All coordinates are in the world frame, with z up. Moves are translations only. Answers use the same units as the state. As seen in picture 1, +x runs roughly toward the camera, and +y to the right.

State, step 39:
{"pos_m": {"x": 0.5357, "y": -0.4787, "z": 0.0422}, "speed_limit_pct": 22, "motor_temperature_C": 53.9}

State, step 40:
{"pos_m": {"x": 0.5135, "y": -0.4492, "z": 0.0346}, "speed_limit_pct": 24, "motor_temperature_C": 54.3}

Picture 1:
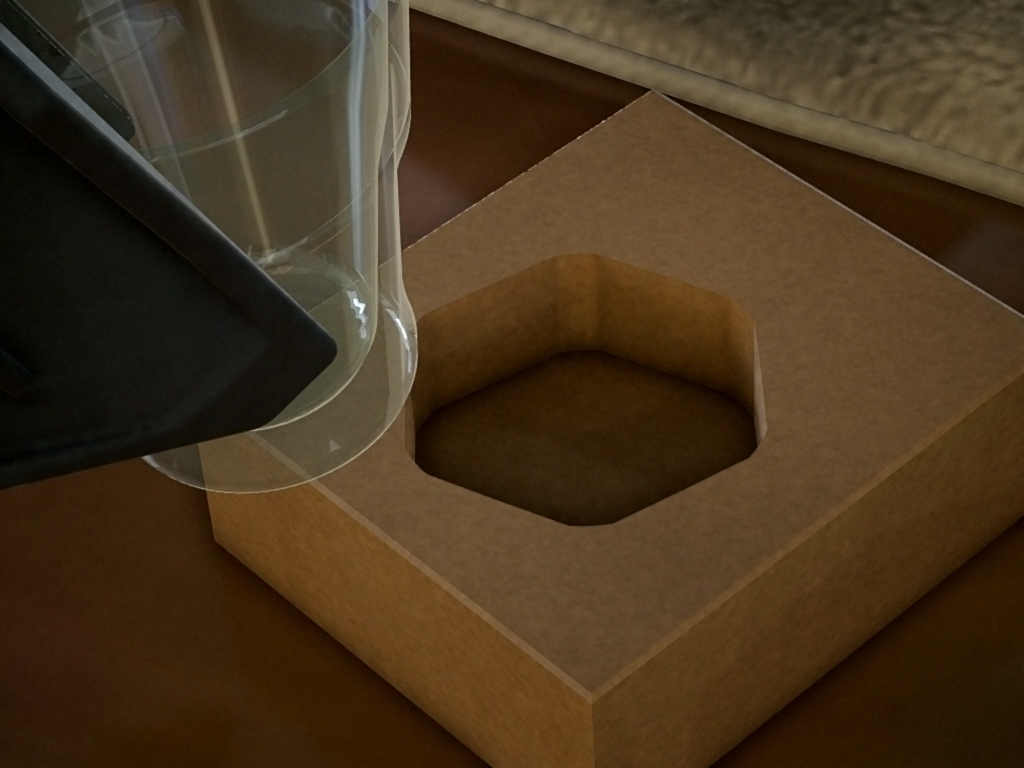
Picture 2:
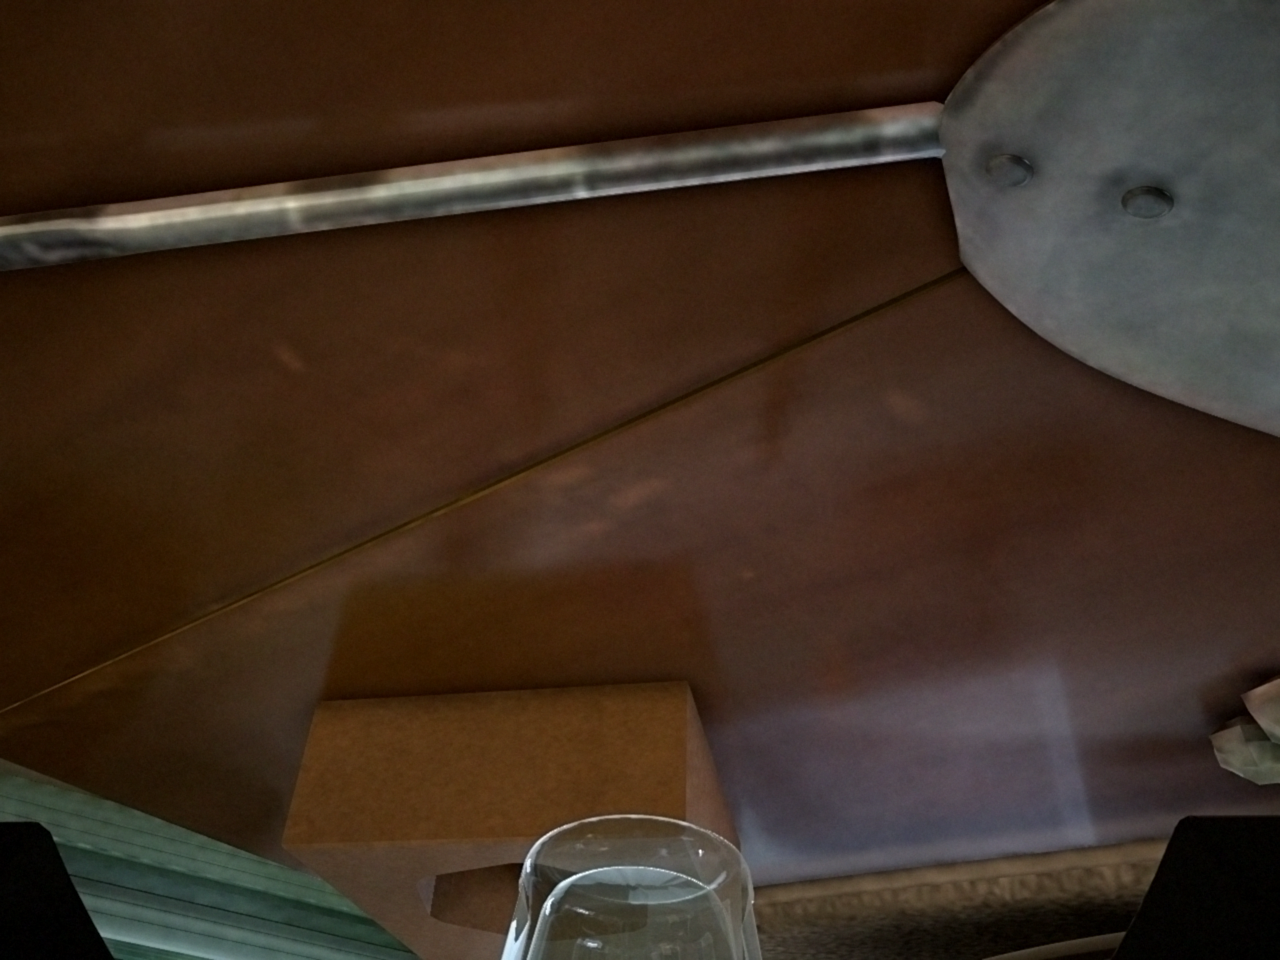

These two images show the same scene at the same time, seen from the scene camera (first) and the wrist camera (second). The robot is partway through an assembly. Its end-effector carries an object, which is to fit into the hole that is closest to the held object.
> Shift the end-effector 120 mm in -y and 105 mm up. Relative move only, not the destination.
{"x": 0.0000, "y": -0.1200, "z": 0.1050}

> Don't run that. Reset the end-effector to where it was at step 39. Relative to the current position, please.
{"x": 0.0222, "y": -0.0295, "z": 0.0076}

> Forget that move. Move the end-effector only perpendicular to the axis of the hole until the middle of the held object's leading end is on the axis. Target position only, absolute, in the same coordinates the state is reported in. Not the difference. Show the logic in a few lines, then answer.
Now at {"x": 0.5135, "y": -0.4492, "z": 0.0346}
Move by {"x": 0.0056, "y": 0.0365, "z": 0.0000}
x: 0.5135 + 0.0056 = 0.5191
y: -0.4492 + 0.0365 = -0.4127
z: 0.0346 + 0.0000 = 0.0346
So: {"x": 0.5191, "y": -0.4127, "z": 0.0346}
